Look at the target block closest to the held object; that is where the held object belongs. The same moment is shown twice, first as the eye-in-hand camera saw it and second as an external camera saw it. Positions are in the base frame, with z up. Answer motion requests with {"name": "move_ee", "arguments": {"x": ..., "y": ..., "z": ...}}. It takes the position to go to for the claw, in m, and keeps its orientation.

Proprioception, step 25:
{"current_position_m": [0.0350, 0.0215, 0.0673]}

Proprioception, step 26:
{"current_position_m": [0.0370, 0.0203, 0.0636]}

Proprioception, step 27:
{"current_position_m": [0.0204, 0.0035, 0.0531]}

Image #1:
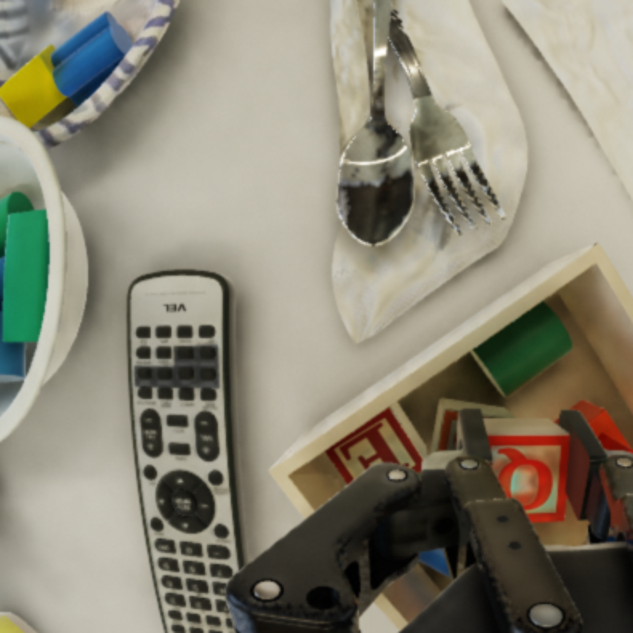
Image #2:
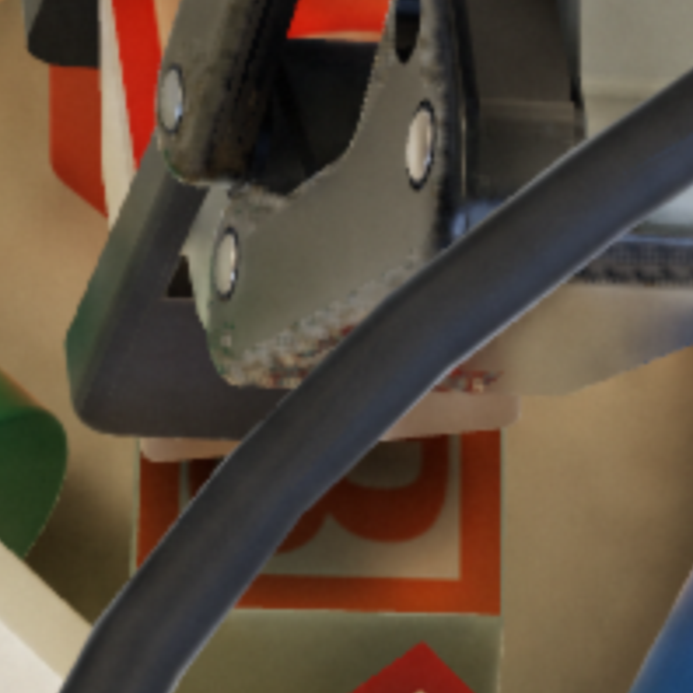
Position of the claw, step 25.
[0.0350, 0.0215, 0.0673]
